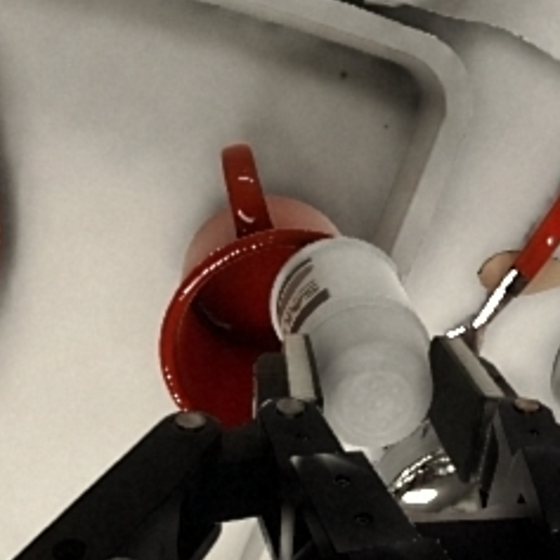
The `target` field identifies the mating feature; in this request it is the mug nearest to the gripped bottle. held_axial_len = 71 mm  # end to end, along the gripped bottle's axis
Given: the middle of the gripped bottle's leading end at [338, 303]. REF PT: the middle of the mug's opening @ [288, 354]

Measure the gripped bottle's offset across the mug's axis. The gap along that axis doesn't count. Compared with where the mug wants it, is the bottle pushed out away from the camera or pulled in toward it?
Pulled in
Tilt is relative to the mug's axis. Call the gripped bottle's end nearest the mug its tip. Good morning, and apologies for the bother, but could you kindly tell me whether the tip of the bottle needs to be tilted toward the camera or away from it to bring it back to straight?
Toward
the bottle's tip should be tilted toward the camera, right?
yes
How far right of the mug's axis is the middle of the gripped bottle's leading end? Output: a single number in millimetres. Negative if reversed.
22.0
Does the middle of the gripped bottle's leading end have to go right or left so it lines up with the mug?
left
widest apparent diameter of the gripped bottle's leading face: 136 px
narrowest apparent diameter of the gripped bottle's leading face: 126 px
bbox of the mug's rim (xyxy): [174, 247, 397, 446]
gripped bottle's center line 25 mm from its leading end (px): [349, 331]
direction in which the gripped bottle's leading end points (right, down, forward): [-0.03, -0.35, 0.93]
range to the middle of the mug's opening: 23.8 cm
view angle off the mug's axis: 28.1 deg
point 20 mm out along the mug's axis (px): [294, 382]
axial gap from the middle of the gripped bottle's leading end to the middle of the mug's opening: 8.8 mm
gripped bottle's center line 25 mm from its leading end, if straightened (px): [352, 335]
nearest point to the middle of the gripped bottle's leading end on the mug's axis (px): [290, 366]
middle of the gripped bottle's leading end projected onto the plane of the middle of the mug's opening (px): [334, 293]
